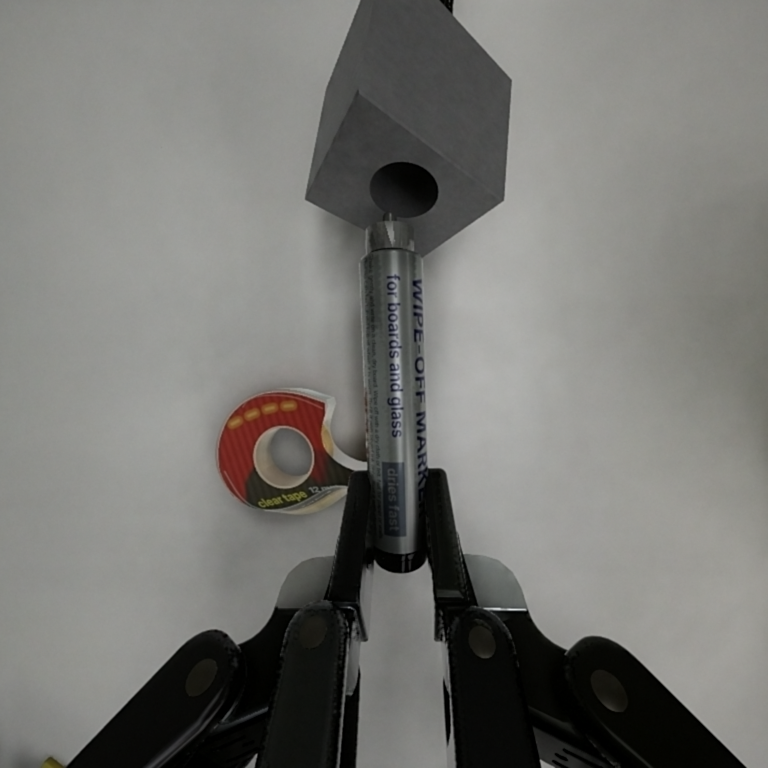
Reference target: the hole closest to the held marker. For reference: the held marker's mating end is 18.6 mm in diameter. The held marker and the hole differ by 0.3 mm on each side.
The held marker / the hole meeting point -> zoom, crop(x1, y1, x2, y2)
crop(140, 130, 560, 550)
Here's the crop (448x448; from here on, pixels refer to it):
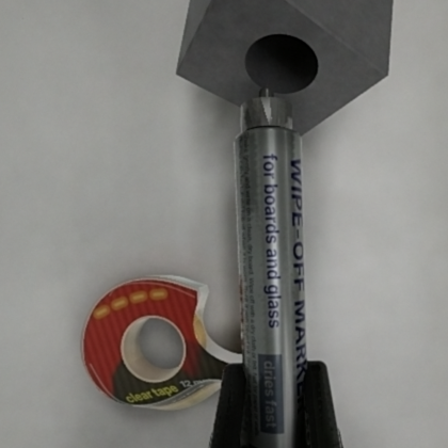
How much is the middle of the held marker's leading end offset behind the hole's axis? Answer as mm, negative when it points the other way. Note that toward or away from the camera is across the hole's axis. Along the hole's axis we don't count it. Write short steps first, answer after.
Leading end at (266, 86), hole at (281, 67)
Gap along the axis ≈ 3.1 mm
Pushed straight in, it lands at (267, 76)
Its miss has a component of 11.4 px away from the viewer
Scale that way ≈ 2.92 px/mm
Offset = 11.4 / 2.92 = 3.9 mm
=> 3.9
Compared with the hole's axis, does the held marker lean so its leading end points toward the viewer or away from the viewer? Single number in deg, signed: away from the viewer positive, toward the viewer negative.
-13
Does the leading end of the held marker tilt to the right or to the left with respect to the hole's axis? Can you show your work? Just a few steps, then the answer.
Leading end at (266, 86)
50 mm back along its center line: (272, 270)
If it were straight, that would be at (241, 266)
The difference has a component of 32.2 px to the right
At about 3.8 px/mm, that's 32.2 / 3.8 = 8.5 mm
Its rear end leans asin(8.5 / 50) = 10° that way, so its leading end points to the left
=> Left
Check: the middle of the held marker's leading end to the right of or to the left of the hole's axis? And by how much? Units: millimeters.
3.3 mm left
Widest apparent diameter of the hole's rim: 74 px
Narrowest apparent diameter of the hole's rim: 59 px
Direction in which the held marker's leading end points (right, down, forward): [-0.04, -1.00, -0.07]
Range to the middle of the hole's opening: 10.0 cm
